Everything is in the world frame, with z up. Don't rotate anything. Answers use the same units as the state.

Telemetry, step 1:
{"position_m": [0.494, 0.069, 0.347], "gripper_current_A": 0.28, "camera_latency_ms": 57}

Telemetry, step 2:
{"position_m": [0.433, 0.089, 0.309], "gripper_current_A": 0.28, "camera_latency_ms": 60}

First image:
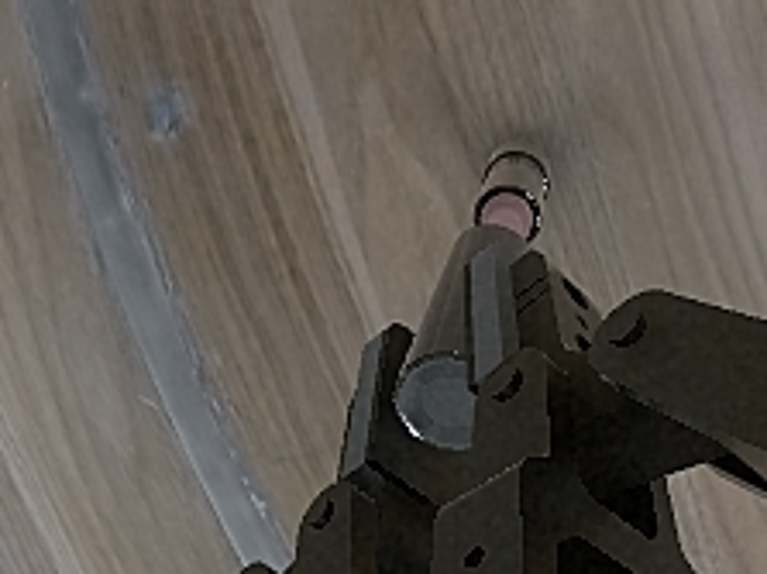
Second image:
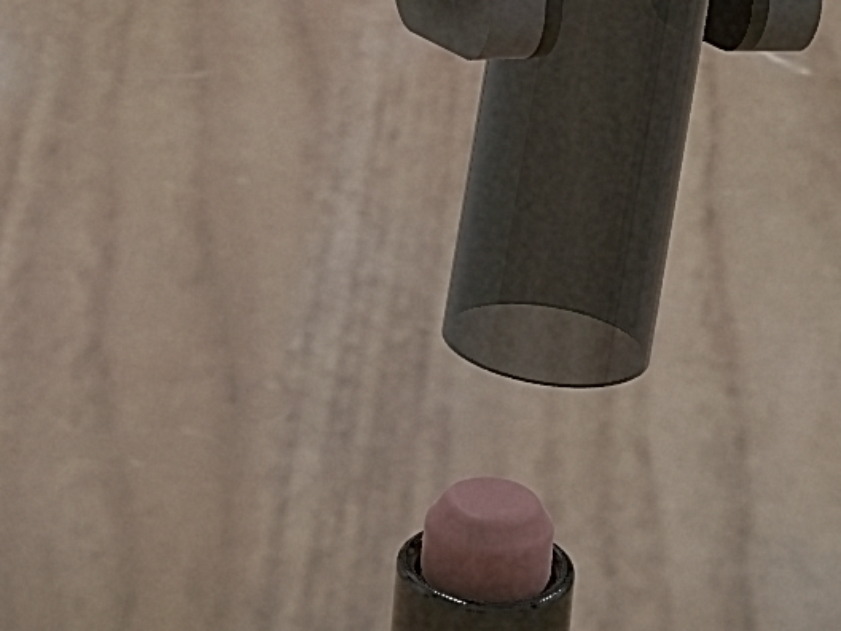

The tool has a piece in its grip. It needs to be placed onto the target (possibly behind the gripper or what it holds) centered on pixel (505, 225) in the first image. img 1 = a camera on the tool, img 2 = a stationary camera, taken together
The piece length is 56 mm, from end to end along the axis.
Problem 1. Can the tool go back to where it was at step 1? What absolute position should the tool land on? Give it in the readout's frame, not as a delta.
[0.494, 0.069, 0.347]
